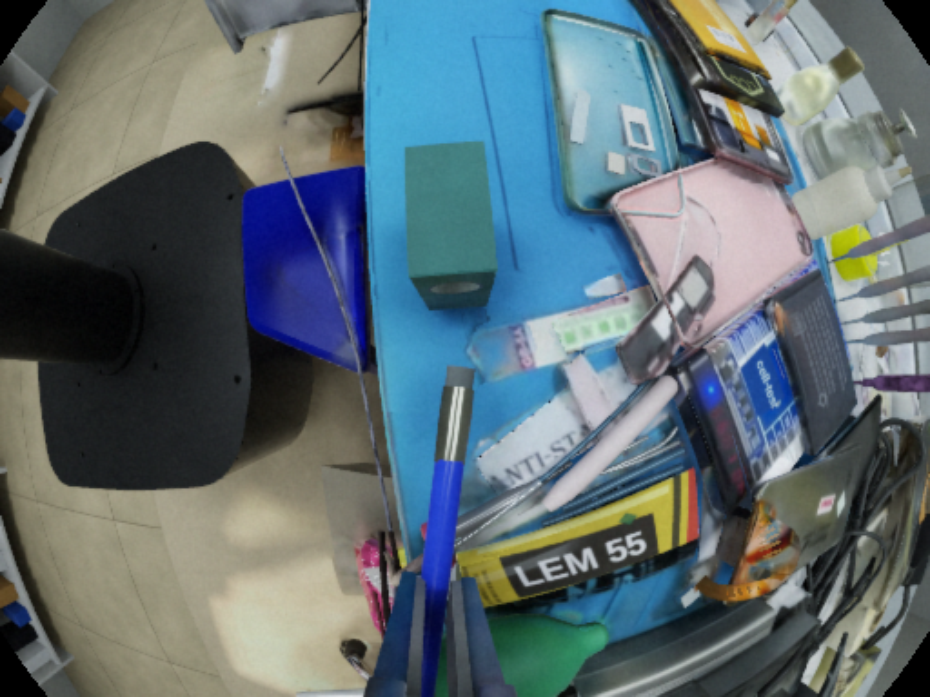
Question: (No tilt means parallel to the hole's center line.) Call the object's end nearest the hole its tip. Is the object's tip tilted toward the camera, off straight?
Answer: No.

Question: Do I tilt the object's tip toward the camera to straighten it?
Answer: Yes.

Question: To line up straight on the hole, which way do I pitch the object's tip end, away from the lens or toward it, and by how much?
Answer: Toward the lens, 7°

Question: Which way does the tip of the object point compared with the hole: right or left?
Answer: Right

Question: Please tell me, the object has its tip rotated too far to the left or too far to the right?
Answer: Too far to the right.

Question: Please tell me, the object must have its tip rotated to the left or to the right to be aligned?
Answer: To the left.
